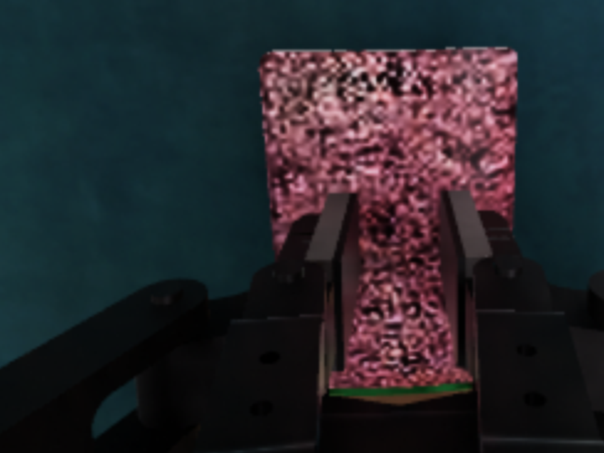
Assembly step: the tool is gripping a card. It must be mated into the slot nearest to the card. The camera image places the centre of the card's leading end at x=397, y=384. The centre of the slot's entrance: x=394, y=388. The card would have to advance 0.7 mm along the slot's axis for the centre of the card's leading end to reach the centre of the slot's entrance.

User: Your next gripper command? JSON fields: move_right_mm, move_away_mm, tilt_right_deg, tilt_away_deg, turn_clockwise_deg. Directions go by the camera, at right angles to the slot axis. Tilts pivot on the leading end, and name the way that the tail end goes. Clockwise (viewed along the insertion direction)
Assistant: {"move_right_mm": -0.6, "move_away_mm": -0.6, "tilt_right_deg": 0, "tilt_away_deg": 4, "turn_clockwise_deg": 0}
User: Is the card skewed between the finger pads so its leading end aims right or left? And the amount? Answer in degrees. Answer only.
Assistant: 0°
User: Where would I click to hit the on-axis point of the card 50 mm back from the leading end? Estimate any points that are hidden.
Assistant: x=392, y=205
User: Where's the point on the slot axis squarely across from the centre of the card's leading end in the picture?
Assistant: x=394, y=386
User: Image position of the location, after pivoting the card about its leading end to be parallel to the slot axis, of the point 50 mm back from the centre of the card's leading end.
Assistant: x=392, y=199
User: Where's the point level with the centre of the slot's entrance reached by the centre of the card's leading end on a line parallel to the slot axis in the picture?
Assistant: x=397, y=386
